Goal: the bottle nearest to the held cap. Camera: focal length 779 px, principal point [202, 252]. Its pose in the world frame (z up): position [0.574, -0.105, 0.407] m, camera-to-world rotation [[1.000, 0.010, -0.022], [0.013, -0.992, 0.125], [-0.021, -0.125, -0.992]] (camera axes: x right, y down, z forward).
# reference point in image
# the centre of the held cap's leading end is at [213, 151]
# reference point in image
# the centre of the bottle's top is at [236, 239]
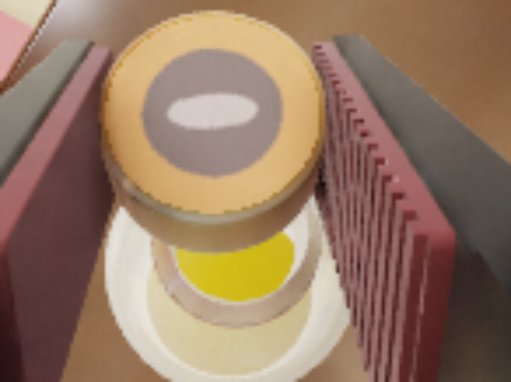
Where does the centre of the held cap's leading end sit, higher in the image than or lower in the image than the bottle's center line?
higher
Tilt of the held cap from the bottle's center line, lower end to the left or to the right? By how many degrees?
0 deg
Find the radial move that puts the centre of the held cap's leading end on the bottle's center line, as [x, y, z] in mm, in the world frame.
[4.3, -8.0, 0.0]
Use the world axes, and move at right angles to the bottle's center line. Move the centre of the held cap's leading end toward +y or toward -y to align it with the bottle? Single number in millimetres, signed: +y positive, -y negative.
-8.0
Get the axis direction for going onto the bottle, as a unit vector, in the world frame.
[0.00, 0.00, -1.00]
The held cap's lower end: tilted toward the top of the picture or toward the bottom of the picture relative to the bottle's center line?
down
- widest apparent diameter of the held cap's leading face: 213 px
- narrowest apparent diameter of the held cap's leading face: 196 px
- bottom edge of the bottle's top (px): [237, 323]
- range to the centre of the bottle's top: 15.5 cm
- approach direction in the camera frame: [0.02, 0.12, 0.99]
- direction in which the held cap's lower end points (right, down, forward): [0.03, 0.28, 0.96]
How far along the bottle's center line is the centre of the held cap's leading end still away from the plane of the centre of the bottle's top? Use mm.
Can't tell exactly from nearly end-on: about 23 to 39 mm. A side view would help.
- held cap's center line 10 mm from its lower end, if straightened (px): [213, 133]
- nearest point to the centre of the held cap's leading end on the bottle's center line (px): [242, 204]
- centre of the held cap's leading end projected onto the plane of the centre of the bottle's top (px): [215, 199]
